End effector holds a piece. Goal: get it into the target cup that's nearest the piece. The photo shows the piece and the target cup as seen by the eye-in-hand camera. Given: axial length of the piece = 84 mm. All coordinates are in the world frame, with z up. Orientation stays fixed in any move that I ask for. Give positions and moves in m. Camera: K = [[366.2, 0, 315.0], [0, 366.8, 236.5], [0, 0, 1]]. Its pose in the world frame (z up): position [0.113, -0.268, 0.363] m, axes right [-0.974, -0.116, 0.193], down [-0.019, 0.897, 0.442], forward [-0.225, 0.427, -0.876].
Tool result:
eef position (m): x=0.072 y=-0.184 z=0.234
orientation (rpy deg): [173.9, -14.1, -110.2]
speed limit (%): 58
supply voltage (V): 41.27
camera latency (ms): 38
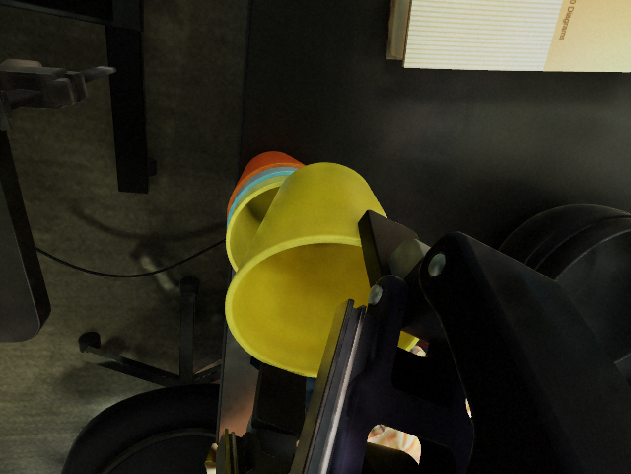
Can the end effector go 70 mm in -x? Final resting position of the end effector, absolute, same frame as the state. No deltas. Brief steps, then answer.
Now at x=0.072 y=-0.184 z=0.234
Move by x=-0.070 y=0.000 z=0.000
x: 0.072 - 0.070 = 0.002
y: -0.184 + 0.000 = -0.184
z: 0.234 + 0.000 = 0.234
Final answer: x=0.002 y=-0.184 z=0.234
